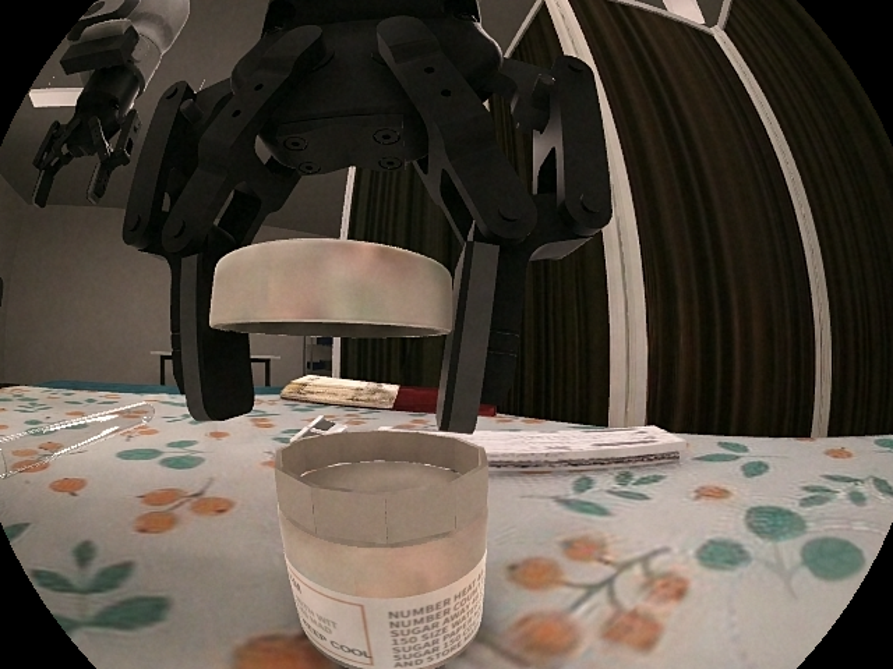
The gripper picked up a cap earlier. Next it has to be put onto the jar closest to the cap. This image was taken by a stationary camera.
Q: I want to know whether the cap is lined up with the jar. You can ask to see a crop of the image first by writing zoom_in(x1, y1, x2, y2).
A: zoom_in(10, 139, 540, 669)
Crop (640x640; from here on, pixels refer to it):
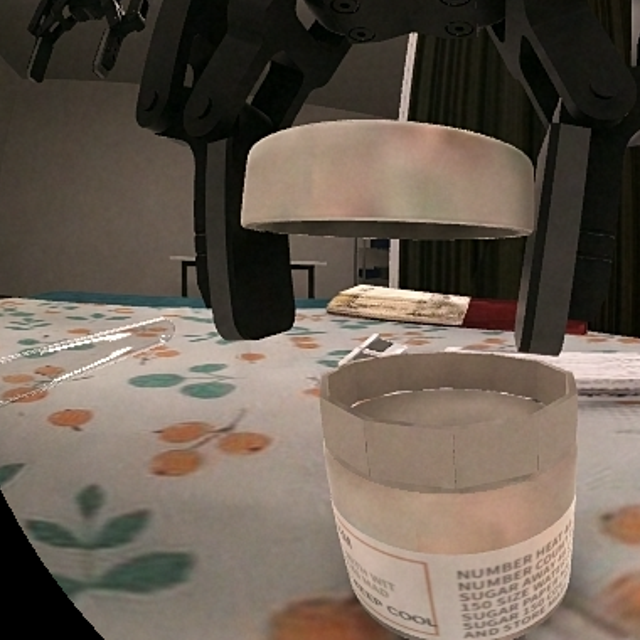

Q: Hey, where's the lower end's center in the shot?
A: [387, 232]

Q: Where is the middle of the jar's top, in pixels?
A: [447, 378]

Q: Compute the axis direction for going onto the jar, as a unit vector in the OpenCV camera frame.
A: [-0.01, 1.00, -0.07]

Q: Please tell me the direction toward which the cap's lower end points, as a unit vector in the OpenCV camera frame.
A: [0.00, 1.00, -0.06]

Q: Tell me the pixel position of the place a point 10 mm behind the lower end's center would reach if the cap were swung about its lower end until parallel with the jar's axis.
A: [390, 180]

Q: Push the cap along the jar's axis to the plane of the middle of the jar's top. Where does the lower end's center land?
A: [389, 375]

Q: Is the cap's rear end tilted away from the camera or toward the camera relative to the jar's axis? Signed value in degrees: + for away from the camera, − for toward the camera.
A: -1

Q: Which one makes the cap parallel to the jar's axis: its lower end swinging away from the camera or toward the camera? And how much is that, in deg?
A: Toward, 1°

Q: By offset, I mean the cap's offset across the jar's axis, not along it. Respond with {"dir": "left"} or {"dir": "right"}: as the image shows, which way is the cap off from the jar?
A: {"dir": "left"}

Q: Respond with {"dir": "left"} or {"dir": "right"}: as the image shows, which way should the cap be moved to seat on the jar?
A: {"dir": "right"}
